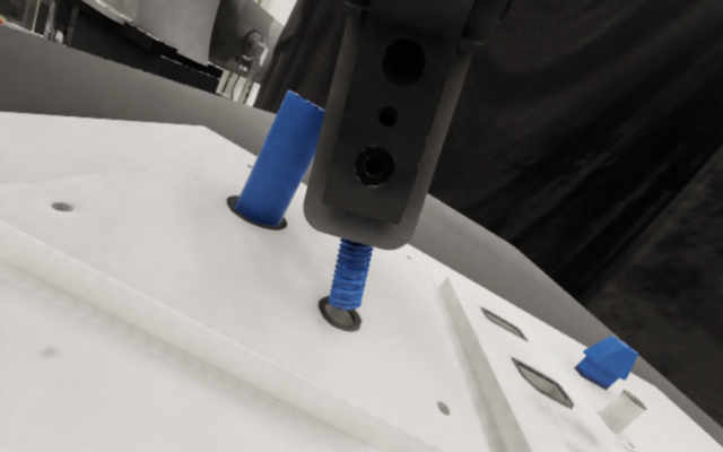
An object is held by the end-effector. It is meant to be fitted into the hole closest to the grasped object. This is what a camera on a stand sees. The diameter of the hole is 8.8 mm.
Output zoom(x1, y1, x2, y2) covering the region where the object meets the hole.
zoom(290, 200, 420, 330)
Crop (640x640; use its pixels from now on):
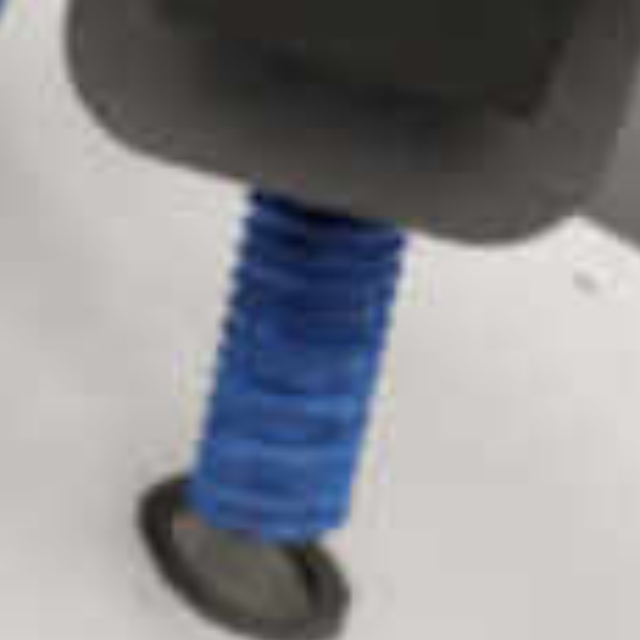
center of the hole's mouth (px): (245, 557)
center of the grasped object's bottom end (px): (266, 507)
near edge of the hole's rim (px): (220, 597)
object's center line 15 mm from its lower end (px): (325, 225)
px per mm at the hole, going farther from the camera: 10.2
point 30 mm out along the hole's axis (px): (549, 85)
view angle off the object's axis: 63 degrees
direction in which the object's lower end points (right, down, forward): [-0.20, 0.96, 0.21]
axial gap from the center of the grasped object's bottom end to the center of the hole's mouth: 5 mm
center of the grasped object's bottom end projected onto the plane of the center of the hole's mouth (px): (221, 578)

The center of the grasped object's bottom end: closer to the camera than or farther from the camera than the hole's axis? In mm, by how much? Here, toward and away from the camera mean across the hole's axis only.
closer, 3 mm

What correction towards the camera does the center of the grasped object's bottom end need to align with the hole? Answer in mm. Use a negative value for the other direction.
-3

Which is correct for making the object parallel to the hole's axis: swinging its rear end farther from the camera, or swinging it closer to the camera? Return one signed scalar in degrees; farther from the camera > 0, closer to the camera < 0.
-1
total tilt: 19 degrees
